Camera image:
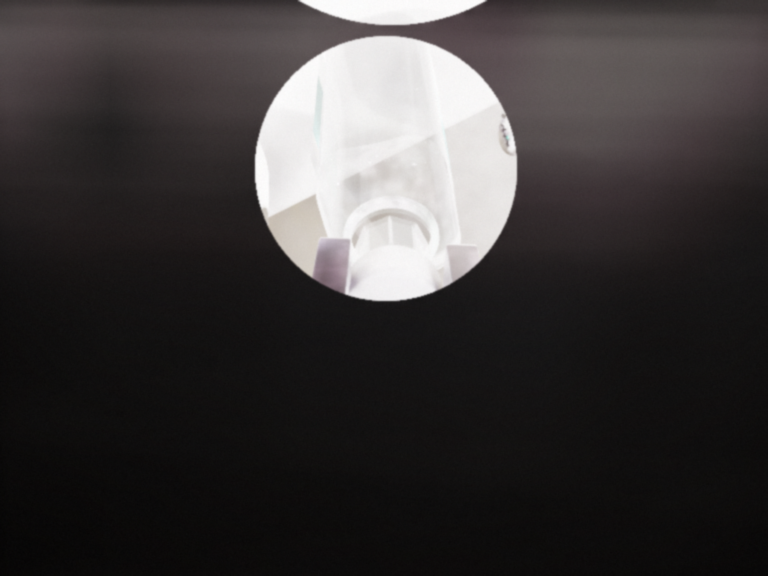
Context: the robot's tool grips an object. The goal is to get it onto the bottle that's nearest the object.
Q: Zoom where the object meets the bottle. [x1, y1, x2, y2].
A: [310, 200, 460, 350]
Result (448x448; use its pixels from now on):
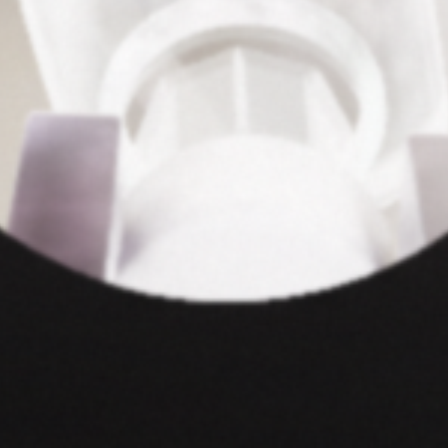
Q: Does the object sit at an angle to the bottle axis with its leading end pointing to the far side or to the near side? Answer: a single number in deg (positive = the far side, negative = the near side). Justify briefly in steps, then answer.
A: Leading end at [248, 275]
10 mm back along its center line: [250, 323]
If it were straight, that would be at [252, 360]
The difference has a component of 32.8 px to the near side
At about 10.1 px/mm, that's 32.8 / 10.1 = 3.2 mm
Its rear end leans asin(3.2 / 10) = 19° that way, so its leading end points to the far side
Answer: 19
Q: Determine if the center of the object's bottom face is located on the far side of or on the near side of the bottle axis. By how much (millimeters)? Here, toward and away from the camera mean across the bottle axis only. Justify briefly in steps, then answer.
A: Leading end at [248, 275], bottle at [247, 215]
Gap along the axis ≈ 8.0 mm
Pushed straight on, it lands at [244, 211]
Its miss has a component of 3.5 px to the near side
Scale that way ≈ 9.76 px/mm
Offset = 3.5 / 9.76 = 0.4 mm
Answer: near side, 0.4 mm
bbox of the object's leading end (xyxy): [99, 133, 396, 411]
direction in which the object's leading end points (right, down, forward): [0.00, -0.35, 0.94]
